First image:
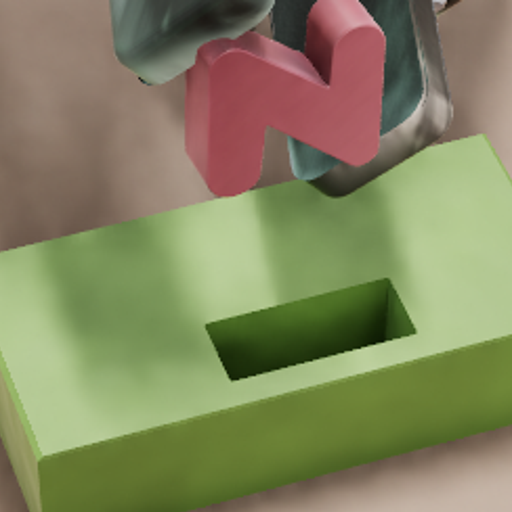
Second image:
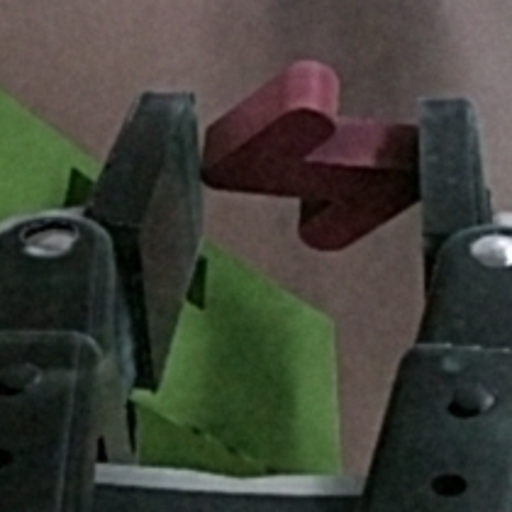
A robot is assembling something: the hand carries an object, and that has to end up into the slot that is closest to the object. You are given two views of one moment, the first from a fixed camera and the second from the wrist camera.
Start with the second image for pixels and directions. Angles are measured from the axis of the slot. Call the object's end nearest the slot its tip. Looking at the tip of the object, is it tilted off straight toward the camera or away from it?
Away
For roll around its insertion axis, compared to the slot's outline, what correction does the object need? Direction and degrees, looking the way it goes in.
Clockwise 2°
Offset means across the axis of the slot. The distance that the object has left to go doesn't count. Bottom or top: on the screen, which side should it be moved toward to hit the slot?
top
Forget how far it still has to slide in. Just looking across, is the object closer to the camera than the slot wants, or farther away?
closer
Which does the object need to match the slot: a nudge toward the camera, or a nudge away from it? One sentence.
It needs a nudge away from the camera.
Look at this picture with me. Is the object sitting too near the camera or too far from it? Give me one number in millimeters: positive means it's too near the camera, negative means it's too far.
+4.6 mm
